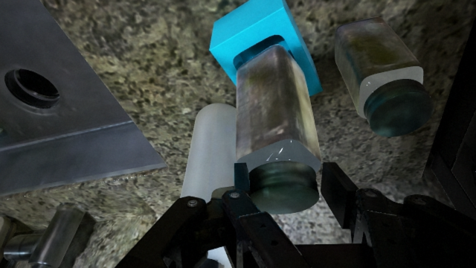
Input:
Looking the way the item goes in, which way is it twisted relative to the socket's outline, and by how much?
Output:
Counterclockwise, 7.5°
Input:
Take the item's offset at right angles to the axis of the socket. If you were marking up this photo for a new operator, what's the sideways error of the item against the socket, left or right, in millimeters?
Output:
Right, 2.6 mm
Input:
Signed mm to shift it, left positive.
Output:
2.6 mm
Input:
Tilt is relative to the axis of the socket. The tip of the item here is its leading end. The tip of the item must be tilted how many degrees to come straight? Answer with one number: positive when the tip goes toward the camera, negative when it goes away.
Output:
-7.4°
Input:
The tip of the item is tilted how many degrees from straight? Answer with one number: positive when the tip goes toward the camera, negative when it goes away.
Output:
+7.4°
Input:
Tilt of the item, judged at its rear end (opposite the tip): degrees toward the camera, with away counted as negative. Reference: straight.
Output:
-7.4°
